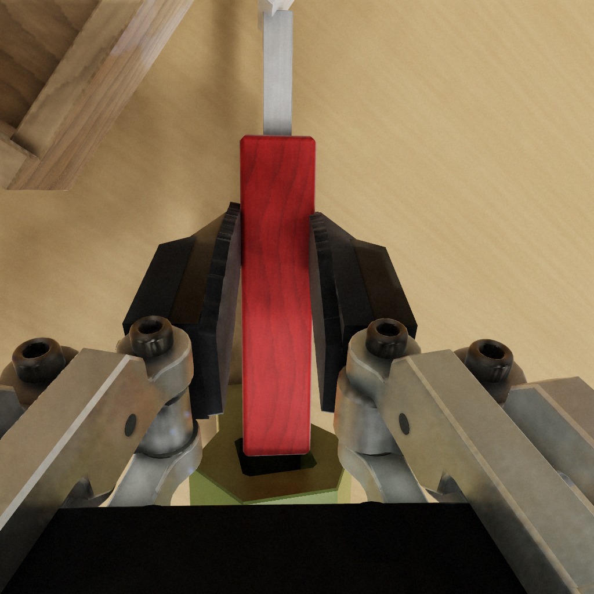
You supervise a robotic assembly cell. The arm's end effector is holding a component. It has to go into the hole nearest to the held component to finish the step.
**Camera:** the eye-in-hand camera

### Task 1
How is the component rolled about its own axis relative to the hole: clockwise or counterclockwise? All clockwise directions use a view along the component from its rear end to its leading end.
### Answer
Clockwise
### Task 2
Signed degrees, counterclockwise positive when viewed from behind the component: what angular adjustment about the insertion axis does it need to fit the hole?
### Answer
+9
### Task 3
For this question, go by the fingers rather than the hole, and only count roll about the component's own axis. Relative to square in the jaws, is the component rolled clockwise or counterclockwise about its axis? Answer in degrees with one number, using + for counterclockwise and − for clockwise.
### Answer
+3
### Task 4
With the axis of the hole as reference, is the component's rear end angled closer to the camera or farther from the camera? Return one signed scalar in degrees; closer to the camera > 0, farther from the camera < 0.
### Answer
0
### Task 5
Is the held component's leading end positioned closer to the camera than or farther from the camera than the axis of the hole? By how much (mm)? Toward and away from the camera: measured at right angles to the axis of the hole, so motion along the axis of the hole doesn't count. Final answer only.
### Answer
2 mm farther
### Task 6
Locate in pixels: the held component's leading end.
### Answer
(275,441)
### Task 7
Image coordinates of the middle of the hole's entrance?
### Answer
(274,452)
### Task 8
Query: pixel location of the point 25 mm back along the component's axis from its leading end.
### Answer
(275,357)
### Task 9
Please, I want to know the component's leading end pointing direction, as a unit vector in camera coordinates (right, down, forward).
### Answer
[-0.01, 0.98, 0.21]
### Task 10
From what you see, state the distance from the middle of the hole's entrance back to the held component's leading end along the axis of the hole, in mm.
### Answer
2
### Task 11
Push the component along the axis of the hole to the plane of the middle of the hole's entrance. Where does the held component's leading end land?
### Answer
(275,448)
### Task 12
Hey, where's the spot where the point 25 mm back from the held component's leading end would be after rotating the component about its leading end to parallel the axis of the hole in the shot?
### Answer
(275,357)
